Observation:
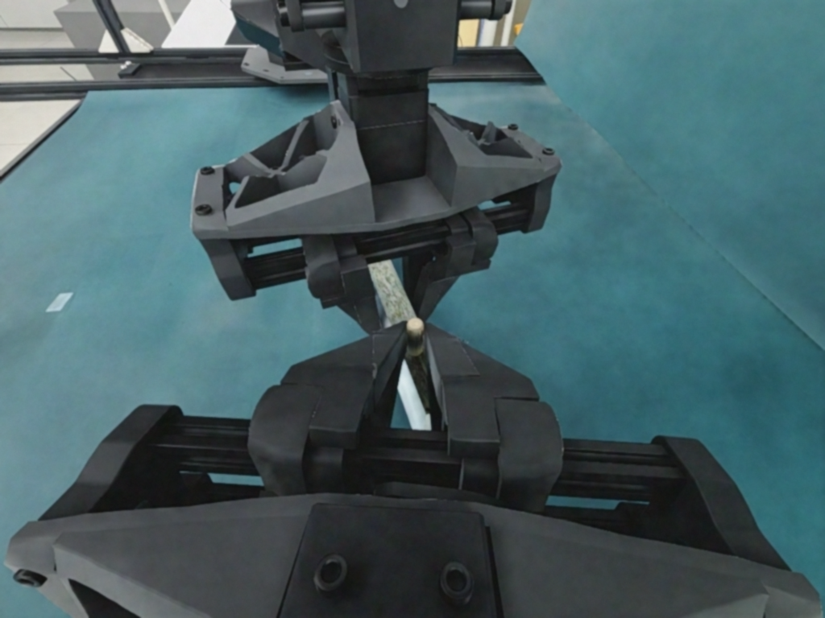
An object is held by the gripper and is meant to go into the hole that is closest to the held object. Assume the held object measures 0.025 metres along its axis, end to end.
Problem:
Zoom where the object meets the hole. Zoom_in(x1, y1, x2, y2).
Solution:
zoom_in(360, 310, 460, 410)
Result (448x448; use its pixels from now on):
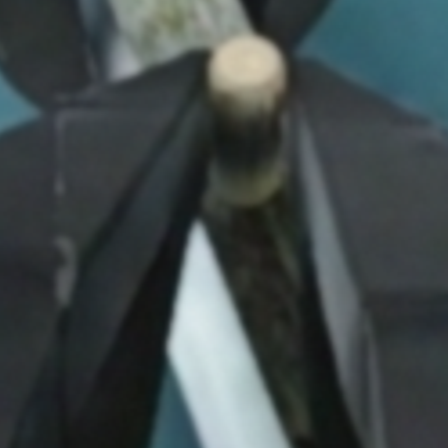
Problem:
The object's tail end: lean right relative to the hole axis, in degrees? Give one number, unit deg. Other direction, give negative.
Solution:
-1
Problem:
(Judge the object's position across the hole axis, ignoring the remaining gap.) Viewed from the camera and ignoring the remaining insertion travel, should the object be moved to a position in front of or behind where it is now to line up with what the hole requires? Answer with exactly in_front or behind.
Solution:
behind
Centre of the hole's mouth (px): [250, 176]
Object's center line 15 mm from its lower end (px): [246, 111]
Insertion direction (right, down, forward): [-0.03, 0.63, 0.78]
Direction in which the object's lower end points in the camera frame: [-0.01, 0.63, 0.78]
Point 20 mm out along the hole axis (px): [258, 78]
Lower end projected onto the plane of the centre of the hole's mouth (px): [243, 193]
